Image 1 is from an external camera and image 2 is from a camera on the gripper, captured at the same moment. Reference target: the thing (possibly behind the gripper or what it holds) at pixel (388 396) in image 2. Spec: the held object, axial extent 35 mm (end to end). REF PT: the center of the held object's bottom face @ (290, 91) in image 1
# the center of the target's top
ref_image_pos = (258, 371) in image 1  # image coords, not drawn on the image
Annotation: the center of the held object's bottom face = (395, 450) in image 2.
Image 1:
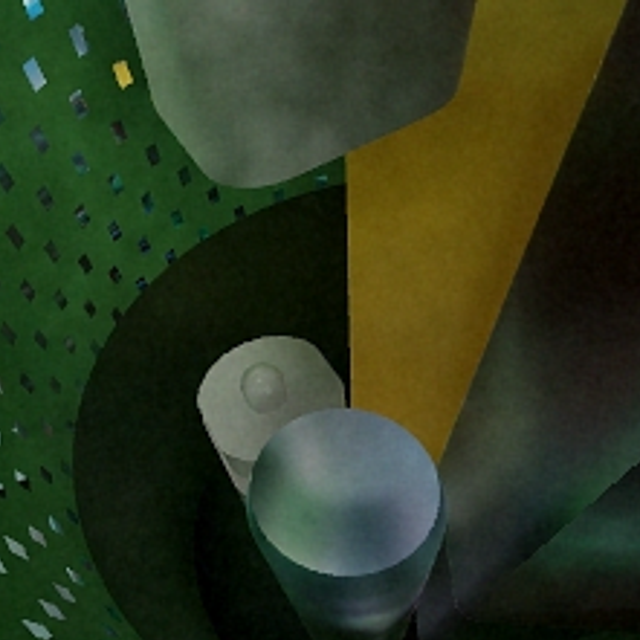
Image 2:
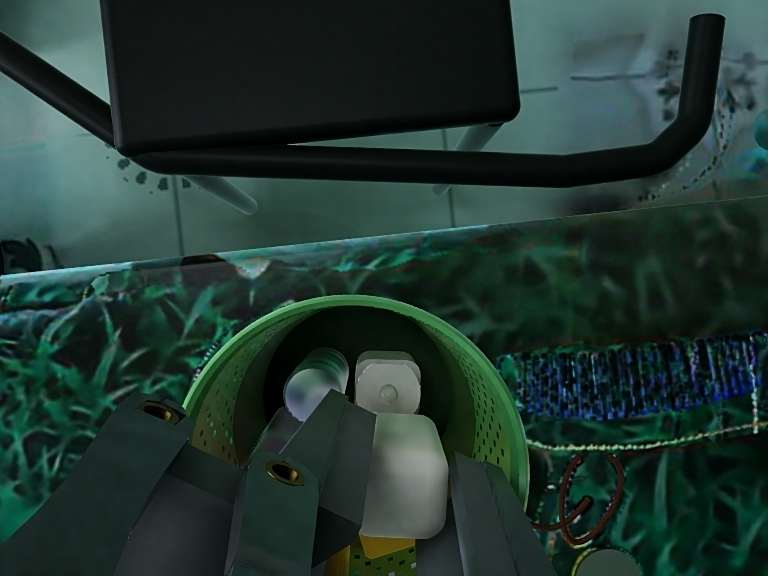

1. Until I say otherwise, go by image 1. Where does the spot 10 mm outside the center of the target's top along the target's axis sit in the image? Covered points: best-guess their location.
(243, 321)
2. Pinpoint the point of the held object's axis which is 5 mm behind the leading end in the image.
(284, 21)
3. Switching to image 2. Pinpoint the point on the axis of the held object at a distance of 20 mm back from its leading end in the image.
(396, 474)
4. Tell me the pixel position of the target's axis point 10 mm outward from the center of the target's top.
(389, 401)
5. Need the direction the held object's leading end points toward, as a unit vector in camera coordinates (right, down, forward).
[0.00, -0.04, 1.00]
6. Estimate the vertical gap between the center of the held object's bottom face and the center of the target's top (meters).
0.031 m
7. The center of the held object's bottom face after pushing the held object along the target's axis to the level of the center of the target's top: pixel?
(391, 426)
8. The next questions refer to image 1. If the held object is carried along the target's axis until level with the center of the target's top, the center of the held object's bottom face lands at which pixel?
(318, 334)
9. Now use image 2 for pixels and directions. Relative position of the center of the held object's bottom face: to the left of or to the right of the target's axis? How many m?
right, 0.001 m
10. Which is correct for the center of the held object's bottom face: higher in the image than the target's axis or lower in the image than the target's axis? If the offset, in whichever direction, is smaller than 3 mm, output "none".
lower
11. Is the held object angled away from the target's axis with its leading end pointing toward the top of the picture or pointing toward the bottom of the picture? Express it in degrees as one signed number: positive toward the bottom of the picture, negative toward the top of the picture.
-2
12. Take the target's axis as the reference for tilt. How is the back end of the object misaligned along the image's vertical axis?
Tilted down
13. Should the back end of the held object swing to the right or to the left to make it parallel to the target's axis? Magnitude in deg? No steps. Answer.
right, 1 degree
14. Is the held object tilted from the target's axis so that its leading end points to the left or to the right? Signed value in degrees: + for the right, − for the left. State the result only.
+1
